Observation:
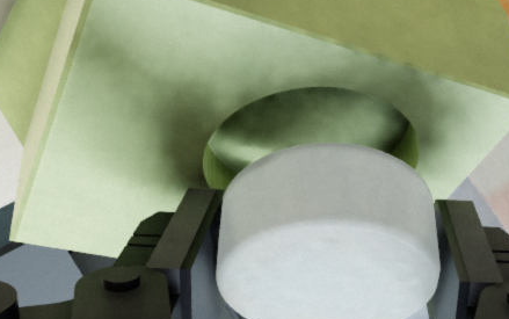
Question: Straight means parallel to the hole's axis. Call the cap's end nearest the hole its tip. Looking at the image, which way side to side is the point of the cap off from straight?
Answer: Right

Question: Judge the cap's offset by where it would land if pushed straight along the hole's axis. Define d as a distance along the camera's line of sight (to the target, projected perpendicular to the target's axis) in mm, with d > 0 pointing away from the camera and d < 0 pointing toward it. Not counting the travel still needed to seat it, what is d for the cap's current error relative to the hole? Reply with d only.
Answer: 3.8

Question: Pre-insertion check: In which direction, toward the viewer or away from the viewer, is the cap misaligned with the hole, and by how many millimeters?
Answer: Away from the viewer, 3.8 mm

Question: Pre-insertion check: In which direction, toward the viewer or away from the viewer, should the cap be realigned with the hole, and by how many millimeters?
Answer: Toward the viewer, 3.8 mm

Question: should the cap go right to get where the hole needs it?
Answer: no

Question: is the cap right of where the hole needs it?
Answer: yes

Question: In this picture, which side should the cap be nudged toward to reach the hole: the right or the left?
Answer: It should be nudged toward the left.
